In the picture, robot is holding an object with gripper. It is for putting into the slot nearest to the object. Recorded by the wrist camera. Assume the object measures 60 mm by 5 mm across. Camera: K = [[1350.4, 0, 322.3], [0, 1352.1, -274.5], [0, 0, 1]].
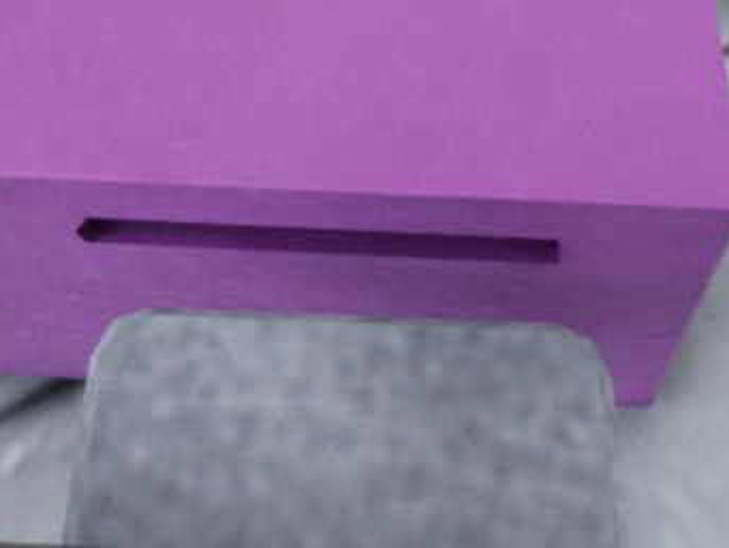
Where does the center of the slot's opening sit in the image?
(320, 241)
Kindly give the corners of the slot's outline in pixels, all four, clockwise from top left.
(69, 216), (572, 240), (565, 264), (78, 242)
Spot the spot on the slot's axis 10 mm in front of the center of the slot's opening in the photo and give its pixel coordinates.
(315, 323)
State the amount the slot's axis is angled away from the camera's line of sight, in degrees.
67°
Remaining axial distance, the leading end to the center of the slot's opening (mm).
10.2 mm
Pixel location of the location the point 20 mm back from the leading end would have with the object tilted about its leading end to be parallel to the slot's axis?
(343, 504)
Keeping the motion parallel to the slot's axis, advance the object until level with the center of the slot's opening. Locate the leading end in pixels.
(353, 230)
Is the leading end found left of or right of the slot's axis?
right
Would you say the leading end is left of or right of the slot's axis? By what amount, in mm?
right, 4.1 mm
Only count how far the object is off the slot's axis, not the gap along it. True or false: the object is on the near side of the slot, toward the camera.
True
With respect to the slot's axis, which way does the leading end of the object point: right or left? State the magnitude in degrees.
left, 1°
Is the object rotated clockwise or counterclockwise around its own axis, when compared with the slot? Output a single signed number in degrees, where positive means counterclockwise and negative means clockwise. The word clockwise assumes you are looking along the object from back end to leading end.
0
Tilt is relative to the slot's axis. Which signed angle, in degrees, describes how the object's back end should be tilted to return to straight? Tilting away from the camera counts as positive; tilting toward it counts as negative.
+2°
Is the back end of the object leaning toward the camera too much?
Yes
